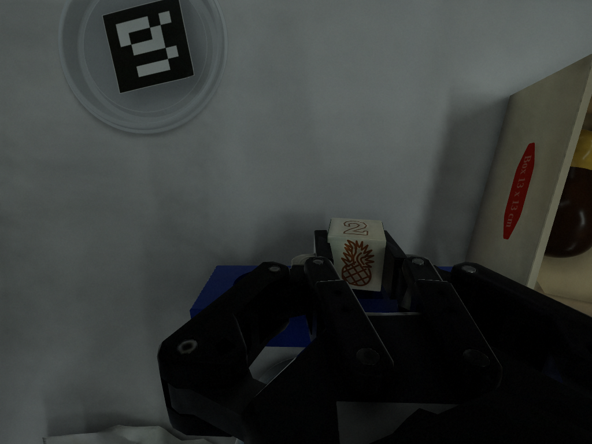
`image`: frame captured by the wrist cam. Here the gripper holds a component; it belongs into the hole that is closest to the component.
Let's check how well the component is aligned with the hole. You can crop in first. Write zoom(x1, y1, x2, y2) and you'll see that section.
zoom(290, 220, 410, 340)
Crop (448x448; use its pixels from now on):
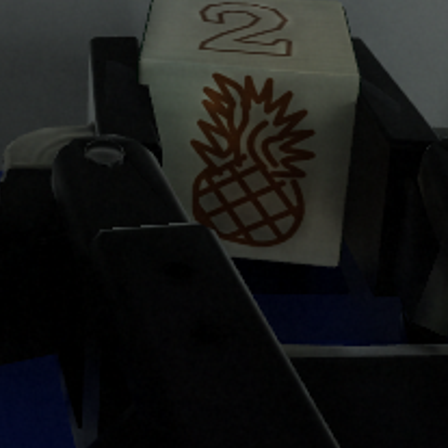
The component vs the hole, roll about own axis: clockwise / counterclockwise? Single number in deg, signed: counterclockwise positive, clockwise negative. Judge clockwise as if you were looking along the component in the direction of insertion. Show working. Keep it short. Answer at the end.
Across its leading end, its midline runs from (138, 197) to (332, 215)
Matched to the hole, that would run from (137, 204) to (330, 208)
So it's rolled about 8° clockwise
=> -8
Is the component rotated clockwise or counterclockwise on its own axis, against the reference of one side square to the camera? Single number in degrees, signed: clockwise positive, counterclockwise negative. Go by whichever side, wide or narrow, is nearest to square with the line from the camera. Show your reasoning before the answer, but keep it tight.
Across its leading end, its midline runs from (138, 197) to (332, 215)
Square to the camera, that would run from (138, 195) to (332, 217)
So it's rolled about 2° counterclockwise
=> -2
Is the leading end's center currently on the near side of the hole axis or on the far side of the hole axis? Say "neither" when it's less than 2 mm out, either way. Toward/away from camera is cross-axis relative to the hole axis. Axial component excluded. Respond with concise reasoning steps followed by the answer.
Leading end at (234, 206), hole at (231, 237)
Gap along the axis ≈ 7.1 mm
Pushed straight in, it lands at (231, 245)
Its miss has a component of 8.5 px to the near side
Scale that way ≈ 3.42 px/mm
Offset = 8.5 / 3.42 = 2.5 mm
=> Near side
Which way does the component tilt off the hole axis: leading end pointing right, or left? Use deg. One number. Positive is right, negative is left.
-1
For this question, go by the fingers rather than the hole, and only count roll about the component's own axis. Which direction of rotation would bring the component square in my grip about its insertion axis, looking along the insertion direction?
Counterclockwise
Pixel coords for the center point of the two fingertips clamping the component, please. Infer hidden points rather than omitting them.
(220, 96)
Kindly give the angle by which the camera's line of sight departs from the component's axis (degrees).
60
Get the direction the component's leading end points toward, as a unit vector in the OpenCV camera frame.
[0.00, 0.94, 0.35]
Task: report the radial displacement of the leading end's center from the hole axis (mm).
2.5
